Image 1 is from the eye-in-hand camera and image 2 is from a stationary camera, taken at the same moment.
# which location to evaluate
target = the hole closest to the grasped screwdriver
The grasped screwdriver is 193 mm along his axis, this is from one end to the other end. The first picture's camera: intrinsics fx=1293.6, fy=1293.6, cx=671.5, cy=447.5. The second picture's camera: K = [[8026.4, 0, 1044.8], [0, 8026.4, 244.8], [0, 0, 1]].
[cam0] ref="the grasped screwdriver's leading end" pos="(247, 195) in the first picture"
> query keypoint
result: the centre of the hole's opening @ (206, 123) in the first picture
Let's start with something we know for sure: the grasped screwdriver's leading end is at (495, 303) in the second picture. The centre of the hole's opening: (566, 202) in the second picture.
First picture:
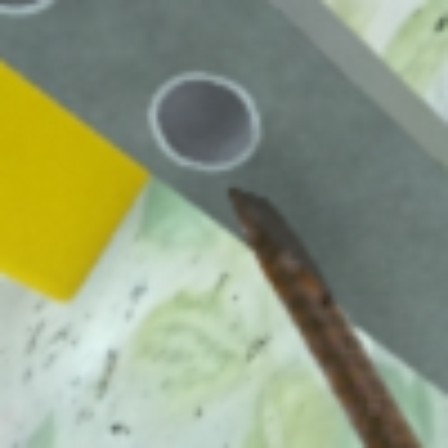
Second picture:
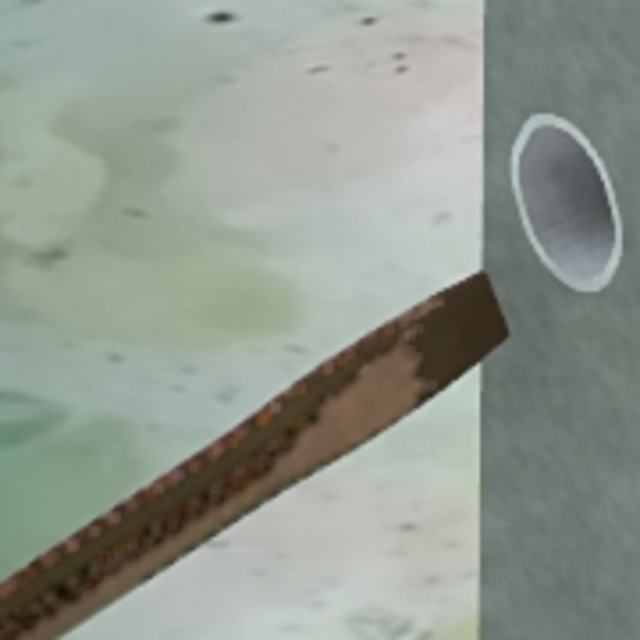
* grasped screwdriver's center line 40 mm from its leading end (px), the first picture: (384, 430)
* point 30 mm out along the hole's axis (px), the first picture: (258, 255)
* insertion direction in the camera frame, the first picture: [-0.42, -0.60, 0.68]
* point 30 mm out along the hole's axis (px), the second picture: (196, 363)
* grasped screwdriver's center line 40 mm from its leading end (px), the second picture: (9, 623)
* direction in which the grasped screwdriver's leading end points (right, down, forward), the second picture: [0.74, -0.51, 0.44]
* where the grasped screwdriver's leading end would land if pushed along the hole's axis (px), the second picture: (538, 284)
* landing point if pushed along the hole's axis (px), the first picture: (241, 181)
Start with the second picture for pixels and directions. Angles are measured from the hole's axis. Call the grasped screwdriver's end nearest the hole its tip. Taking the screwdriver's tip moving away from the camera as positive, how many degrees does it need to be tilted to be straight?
8°
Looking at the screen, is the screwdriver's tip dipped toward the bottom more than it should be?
No
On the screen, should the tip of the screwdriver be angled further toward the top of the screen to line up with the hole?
No
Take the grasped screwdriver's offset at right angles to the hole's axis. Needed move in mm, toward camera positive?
7 mm
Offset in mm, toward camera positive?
-7 mm
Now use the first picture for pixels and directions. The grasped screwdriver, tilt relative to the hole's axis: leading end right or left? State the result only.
left
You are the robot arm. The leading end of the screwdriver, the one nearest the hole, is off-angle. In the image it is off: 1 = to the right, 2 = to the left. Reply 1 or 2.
2
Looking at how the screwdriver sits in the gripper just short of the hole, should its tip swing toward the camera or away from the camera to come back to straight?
Its tip should swing 11° away from the camera.
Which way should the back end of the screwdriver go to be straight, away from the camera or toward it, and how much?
Toward the camera, 11 degrees.
